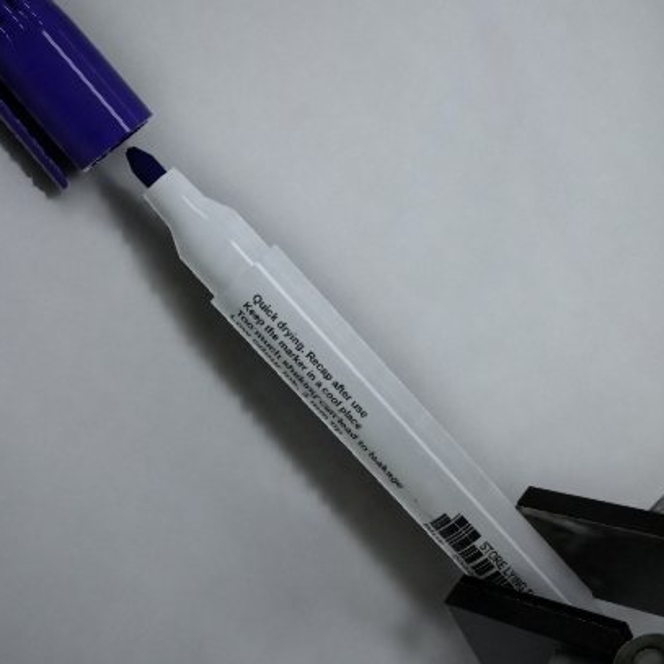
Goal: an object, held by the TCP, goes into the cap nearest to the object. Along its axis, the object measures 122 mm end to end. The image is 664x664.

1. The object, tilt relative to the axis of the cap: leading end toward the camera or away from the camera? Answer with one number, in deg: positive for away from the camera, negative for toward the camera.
5
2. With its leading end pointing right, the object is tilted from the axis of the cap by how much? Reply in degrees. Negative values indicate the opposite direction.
-2
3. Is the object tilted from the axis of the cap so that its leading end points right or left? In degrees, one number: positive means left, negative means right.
2
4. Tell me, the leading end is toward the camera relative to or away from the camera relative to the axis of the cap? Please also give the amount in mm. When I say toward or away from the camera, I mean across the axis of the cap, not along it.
Hard to tell from this view: somewhere between 19.0 mm toward and 9.0 mm away. I'd look again from closer, or from another side.
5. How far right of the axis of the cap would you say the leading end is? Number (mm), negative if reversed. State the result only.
0.8
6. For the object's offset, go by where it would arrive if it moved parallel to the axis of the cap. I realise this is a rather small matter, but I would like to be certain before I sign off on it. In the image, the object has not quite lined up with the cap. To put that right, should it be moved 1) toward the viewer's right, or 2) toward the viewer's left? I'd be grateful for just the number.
2
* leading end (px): (127,148)
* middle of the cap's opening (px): (118,144)
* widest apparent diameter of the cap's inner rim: 78 px
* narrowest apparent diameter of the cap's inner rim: 3 px
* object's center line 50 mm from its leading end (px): (326,363)
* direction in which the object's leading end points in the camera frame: [-0.66, -0.74, -0.17]
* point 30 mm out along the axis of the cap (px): (233,278)
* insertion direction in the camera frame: [-0.61, -0.76, -0.24]
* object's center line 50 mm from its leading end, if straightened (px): (316,367)
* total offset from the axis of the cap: 2.0 mm
